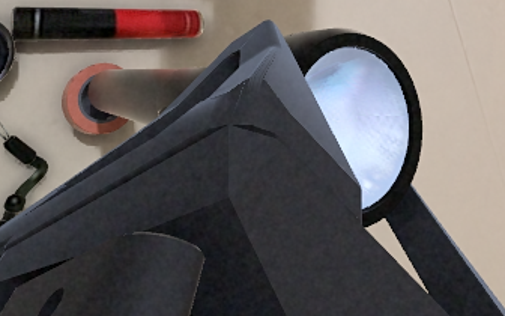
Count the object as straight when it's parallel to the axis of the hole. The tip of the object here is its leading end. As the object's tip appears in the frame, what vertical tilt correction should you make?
Tip tilted down

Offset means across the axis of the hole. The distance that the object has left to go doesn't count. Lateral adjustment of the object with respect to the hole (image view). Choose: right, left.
Left

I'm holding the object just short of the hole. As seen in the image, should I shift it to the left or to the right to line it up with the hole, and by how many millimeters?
To the left, 2.1 mm

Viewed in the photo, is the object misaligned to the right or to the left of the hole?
Right

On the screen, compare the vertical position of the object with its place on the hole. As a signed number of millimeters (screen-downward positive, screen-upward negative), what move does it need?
+4.7 mm

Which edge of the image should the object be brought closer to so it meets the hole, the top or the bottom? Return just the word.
bottom

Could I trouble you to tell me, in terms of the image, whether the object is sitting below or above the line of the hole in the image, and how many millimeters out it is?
Above, 4.7 mm
